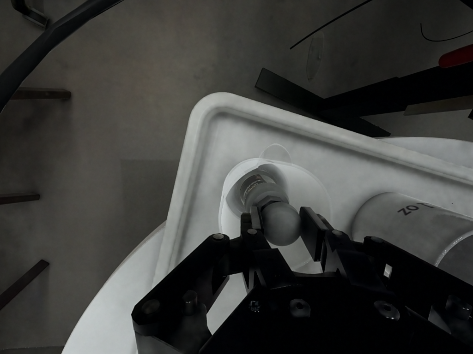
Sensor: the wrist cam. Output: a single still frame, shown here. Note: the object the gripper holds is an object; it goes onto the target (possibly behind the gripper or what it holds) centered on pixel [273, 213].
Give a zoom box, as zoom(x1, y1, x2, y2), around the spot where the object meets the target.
zoom(220, 160, 320, 260)
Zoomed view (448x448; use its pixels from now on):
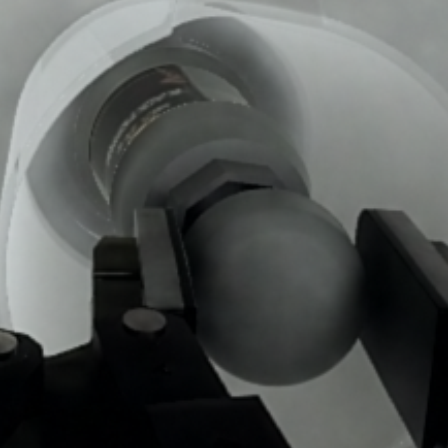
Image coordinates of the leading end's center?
(266, 281)
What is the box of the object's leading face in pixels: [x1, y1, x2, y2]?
[172, 189, 359, 372]
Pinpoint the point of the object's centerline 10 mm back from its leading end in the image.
(278, 299)
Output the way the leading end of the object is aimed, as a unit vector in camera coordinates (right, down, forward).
[0.00, -0.07, 1.00]
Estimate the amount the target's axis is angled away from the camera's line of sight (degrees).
25 degrees
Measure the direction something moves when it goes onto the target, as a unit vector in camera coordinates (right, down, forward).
[-0.09, -0.20, 0.98]
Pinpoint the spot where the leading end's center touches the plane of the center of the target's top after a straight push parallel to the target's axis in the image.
(257, 269)
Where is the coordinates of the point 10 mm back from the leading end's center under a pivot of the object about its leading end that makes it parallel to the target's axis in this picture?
(284, 307)
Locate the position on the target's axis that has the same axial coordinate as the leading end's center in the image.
(247, 252)
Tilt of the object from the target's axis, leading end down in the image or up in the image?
down
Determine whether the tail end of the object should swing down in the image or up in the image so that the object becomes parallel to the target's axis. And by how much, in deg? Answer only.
down, 7 degrees
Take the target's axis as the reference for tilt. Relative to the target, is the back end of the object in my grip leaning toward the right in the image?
No
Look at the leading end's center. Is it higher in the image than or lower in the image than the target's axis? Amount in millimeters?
lower, 5.1 mm
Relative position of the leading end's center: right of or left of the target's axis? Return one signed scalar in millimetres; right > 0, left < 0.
+3.3
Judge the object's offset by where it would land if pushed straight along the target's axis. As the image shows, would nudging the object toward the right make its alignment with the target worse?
Yes
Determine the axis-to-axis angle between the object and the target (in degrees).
9 degrees
